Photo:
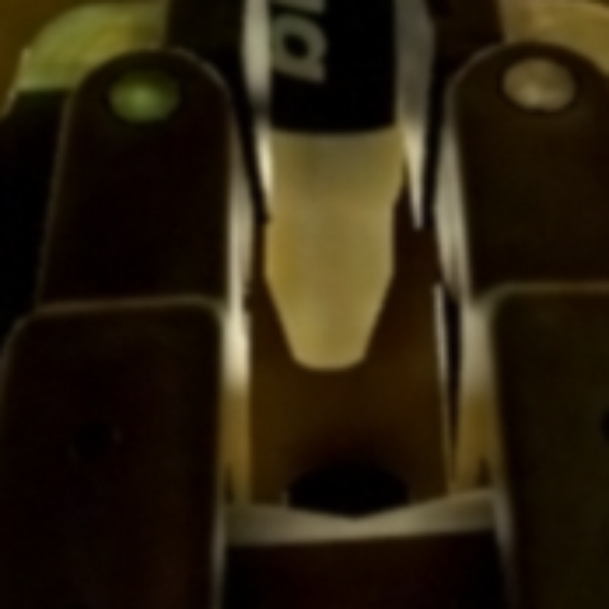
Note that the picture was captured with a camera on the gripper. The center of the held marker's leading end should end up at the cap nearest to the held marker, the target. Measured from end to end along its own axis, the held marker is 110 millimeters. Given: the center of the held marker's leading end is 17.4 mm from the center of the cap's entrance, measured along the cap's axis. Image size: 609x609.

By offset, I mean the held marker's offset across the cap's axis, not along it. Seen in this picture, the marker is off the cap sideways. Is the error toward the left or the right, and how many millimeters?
Toward the left, 2.4 mm

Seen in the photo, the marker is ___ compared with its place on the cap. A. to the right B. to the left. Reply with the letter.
B

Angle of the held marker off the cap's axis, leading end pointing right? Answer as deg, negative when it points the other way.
0.2

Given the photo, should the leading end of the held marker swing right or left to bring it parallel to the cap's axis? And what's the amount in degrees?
0.2° left

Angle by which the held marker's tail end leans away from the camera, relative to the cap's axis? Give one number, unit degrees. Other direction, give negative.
-0.3

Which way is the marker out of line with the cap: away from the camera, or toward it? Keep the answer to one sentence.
It is out of line away from the camera.

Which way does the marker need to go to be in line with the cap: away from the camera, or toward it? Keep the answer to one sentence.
It needs to go toward the camera.
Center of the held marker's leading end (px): (328, 353)
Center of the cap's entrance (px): (348, 497)
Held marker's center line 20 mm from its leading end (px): (328, 189)
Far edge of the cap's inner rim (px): (348, 464)
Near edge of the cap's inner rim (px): (348, 533)
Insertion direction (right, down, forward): [-0.01, 0.98, 0.18]
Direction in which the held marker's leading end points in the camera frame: [-0.01, 0.98, 0.18]
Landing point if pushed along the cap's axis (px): (328, 489)
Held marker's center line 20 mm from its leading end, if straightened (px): (329, 188)
